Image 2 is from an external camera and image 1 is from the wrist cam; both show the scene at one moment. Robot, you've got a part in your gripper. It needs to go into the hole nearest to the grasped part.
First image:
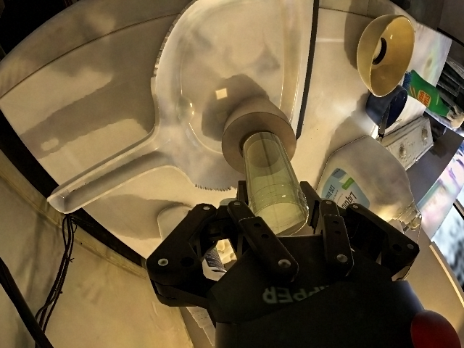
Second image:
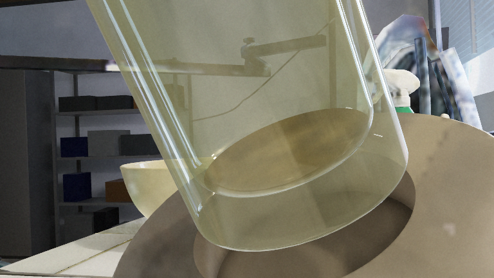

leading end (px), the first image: (262, 149)
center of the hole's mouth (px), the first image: (259, 147)
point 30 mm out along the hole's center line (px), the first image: (260, 163)
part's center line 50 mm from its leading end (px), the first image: (269, 177)
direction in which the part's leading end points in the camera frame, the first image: [0.00, -0.59, 0.81]
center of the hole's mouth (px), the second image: (298, 210)
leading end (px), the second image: (299, 187)
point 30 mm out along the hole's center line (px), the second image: (244, 75)
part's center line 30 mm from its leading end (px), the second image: (245, 50)
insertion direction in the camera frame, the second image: [0.36, 0.86, 0.38]
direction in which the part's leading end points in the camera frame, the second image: [0.37, 0.88, 0.31]
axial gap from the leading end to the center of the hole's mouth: 3.0 mm
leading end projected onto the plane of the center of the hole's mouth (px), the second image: (304, 198)
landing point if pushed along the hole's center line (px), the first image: (262, 148)
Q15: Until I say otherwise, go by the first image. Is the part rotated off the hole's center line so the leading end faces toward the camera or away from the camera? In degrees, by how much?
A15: away, 1°
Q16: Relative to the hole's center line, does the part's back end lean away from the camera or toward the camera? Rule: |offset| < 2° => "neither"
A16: neither
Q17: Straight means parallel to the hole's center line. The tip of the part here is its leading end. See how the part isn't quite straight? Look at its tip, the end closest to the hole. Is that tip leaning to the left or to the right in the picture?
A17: Left
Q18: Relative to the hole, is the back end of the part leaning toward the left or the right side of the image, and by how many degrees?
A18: Toward the right side, 4 degrees
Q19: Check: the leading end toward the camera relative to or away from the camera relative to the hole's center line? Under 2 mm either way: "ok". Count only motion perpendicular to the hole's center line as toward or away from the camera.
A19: ok
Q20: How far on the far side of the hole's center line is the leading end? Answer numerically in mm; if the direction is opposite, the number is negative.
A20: 1.4
